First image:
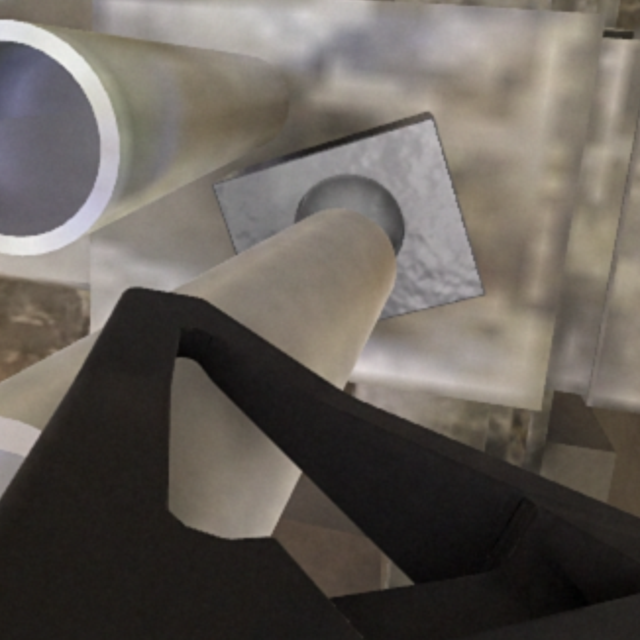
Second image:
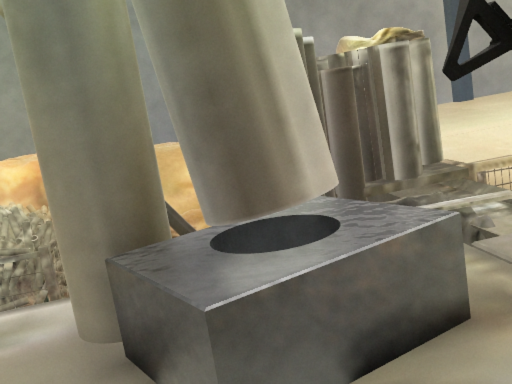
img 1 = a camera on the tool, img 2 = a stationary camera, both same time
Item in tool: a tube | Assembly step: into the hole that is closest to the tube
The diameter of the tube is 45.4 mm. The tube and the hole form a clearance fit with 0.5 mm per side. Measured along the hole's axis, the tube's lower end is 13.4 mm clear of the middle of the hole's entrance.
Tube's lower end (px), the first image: (339, 264)
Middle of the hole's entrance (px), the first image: (348, 228)
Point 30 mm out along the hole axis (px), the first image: (341, 250)
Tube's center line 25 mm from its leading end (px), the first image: (323, 281)
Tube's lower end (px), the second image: (271, 201)
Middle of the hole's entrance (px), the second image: (274, 232)
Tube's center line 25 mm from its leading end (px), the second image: (248, 128)
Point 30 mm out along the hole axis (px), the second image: (261, 148)
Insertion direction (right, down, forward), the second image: [0.16, 0.97, 0.18]
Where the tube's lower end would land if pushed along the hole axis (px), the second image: (278, 240)
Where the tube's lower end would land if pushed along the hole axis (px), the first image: (342, 254)

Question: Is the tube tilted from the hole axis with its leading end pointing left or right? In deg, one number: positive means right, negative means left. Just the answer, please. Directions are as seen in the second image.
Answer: 8.4

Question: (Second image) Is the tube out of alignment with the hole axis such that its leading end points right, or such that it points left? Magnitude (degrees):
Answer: Right, 8.4°

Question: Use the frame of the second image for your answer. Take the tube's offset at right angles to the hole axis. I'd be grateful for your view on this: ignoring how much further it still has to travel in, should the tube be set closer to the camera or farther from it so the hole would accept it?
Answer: farther

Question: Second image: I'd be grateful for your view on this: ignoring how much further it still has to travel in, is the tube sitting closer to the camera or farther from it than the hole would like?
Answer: closer

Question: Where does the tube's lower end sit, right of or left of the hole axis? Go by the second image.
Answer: Right

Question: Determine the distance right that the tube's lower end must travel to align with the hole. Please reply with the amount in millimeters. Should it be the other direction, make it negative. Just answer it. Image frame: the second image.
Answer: -0.7

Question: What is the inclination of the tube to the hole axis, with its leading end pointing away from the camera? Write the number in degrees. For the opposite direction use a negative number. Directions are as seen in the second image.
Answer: -3.0

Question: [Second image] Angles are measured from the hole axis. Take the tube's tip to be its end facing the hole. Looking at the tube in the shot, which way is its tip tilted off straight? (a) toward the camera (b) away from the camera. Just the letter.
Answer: a
